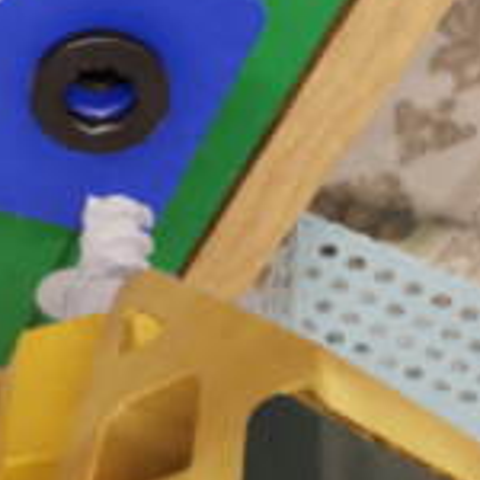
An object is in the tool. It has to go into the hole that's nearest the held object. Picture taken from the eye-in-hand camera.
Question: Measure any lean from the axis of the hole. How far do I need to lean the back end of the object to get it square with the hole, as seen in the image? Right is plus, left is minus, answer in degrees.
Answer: 5°
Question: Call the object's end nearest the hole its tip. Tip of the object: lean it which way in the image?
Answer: Left
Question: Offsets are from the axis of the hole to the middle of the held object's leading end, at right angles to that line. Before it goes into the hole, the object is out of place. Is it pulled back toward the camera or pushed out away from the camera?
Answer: Pushed out
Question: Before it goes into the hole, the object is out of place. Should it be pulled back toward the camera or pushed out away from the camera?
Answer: Pulled back
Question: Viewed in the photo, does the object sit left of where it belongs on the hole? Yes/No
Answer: No
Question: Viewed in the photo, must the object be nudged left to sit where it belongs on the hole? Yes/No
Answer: Yes
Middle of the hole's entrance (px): (100, 100)
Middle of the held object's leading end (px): (118, 208)
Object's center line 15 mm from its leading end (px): (113, 288)
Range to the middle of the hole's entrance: 13.3 cm
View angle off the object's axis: 46°
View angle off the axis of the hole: 35°
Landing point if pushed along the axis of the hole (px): (112, 112)
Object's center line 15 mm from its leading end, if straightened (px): (123, 285)
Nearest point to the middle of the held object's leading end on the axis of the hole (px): (103, 196)
